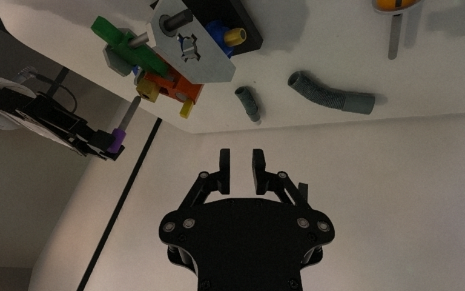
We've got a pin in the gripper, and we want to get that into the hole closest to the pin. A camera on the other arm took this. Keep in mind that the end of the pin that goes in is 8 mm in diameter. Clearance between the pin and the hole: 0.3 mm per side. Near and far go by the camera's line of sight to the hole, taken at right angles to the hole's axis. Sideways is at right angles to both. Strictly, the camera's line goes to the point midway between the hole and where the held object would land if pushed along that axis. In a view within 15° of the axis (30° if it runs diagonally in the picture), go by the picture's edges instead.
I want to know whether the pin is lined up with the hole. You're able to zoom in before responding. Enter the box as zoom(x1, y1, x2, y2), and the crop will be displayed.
zoom(80, 50, 180, 150)
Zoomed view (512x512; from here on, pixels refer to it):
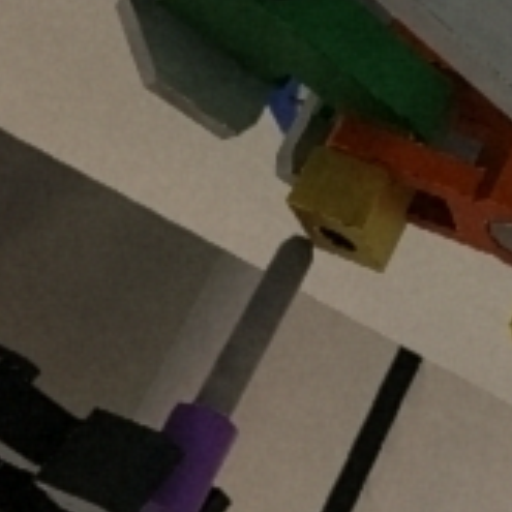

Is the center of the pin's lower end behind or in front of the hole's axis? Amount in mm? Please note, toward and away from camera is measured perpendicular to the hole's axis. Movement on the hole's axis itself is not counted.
Unclear from this view: somewhere between 0.0 mm and 10.0 mm behind. A closer look or another angle would help.

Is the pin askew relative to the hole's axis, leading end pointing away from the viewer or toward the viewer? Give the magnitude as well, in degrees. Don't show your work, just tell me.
Away, 16 deg

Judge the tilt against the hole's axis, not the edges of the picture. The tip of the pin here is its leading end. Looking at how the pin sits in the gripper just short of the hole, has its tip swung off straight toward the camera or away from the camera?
Its tip has swung 16° away from the camera.

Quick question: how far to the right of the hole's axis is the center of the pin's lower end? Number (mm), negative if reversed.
-6.0

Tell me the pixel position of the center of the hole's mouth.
(335, 238)

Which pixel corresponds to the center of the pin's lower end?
(303, 241)

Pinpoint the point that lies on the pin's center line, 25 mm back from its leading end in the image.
(259, 321)

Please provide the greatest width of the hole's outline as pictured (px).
41 px

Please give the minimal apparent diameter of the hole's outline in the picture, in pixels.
11 px

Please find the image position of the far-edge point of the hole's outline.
(333, 243)

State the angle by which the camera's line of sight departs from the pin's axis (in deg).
57 deg

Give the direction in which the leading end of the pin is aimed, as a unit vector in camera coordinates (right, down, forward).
[0.18, -0.85, 0.49]

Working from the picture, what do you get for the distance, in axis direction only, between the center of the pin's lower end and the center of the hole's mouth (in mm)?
2.1 mm

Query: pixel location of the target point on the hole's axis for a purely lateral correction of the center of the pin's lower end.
(332, 246)

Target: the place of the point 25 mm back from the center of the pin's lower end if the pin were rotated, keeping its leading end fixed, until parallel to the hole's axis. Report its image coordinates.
(256, 332)

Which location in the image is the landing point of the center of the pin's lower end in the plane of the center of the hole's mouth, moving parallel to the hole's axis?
(306, 233)
